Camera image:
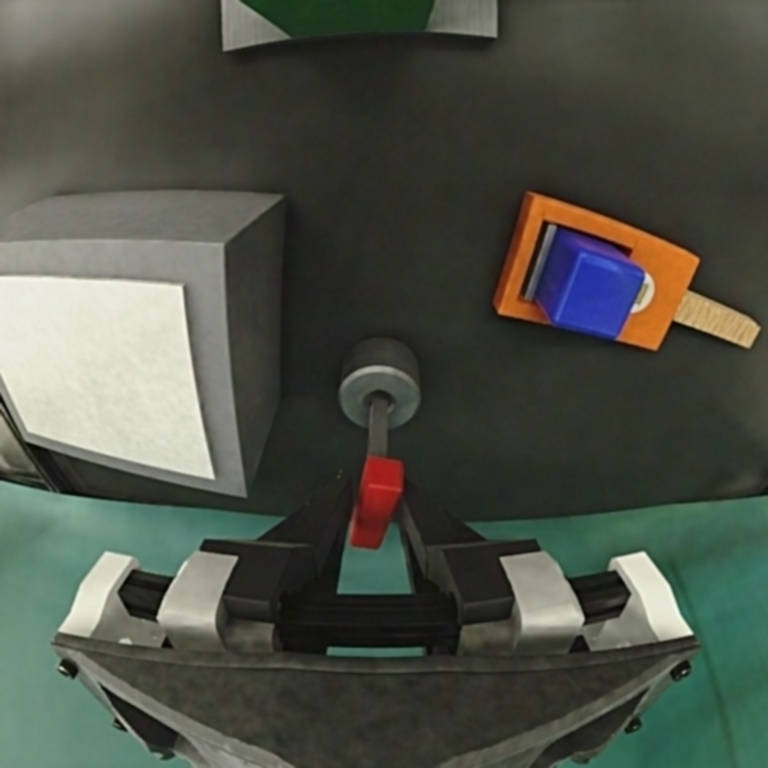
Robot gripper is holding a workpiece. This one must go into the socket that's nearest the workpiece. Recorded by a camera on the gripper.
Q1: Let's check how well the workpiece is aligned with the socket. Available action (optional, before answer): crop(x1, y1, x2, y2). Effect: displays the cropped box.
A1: crop(330, 370, 430, 470)
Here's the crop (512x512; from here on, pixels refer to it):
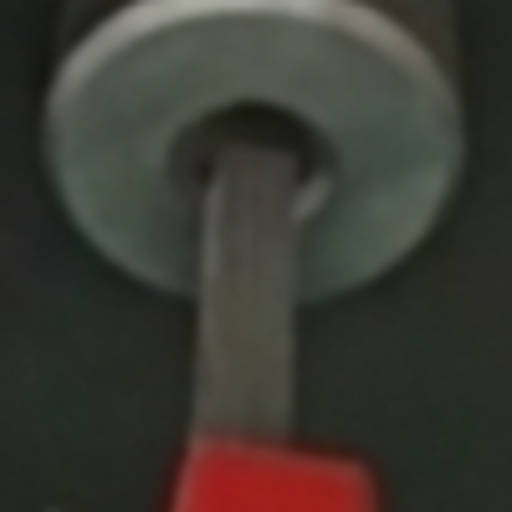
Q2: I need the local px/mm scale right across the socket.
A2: 9.7
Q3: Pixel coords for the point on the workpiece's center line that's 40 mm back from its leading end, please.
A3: (239, 462)
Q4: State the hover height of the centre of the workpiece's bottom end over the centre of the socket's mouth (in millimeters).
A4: 1.0 mm
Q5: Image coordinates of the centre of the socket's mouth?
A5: (251, 166)
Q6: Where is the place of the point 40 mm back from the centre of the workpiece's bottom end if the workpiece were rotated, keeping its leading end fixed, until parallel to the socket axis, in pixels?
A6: (238, 466)
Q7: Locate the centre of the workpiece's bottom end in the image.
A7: (253, 173)
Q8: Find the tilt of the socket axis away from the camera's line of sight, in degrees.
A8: 40°
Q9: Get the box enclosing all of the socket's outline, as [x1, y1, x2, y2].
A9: [172, 104, 331, 225]
